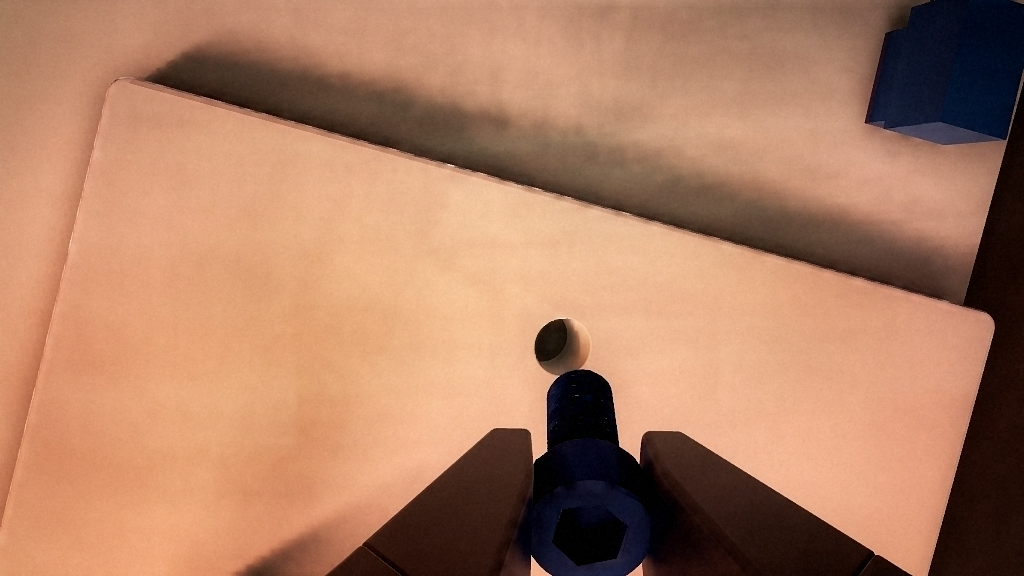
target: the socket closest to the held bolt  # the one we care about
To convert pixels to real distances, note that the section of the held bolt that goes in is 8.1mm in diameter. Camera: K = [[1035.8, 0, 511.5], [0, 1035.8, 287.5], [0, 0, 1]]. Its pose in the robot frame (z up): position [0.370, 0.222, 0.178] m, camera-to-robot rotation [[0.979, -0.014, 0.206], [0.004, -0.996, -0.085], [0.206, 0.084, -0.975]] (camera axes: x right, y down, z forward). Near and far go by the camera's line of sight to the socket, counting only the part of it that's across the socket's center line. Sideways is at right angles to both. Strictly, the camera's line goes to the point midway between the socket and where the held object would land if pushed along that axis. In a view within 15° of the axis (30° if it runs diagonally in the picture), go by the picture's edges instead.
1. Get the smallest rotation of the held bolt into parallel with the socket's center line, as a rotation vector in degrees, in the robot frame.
[-18, 13, 0]
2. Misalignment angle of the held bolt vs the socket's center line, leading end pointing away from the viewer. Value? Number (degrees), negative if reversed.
+2
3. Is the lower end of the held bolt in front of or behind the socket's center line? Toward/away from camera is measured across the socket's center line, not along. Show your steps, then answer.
Leading end at (579, 396), socket at (562, 347)
Gap along the axis ≈ 36.6 mm
Pushed straight in, it lands at (516, 353)
Its miss has a component of 36.1 px toward the viewer
Scale that way ≈ 6.1 px/mm
Offset = 36.1 / 6.1 = 5.9 mm
So: In front
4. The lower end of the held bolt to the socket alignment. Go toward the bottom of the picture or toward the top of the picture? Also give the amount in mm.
Up, 4.6 mm
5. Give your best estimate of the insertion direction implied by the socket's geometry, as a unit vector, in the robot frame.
[0.00, 0.00, -1.00]
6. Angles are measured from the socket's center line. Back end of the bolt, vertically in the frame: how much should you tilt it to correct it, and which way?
22°, up
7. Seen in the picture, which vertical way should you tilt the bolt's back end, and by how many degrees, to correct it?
Up, 22°
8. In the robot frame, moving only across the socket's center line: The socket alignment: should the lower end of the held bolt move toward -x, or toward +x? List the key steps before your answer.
Move toward the bottom of the picture ≈ -4.6 mm, along [-0.53, -0.85, 0.00]
Move away from the viewer ≈ 5.9 mm, along [0.85, -0.53, 0.00]
x: -4.6 × -0.53 + 5.9 × 0.85 = 7.5 mm
So: +x
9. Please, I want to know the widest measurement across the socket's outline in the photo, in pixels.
57 px
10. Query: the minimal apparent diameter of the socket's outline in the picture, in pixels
54 px
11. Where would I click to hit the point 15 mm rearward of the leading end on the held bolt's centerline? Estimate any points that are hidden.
(584, 461)
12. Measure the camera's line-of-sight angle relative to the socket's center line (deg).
17°
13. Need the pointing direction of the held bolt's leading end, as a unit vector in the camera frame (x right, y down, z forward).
[0.03, -0.38, 0.92]
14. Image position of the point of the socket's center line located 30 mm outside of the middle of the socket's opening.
(621, 379)
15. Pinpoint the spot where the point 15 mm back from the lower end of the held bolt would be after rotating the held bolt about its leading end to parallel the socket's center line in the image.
(616, 422)
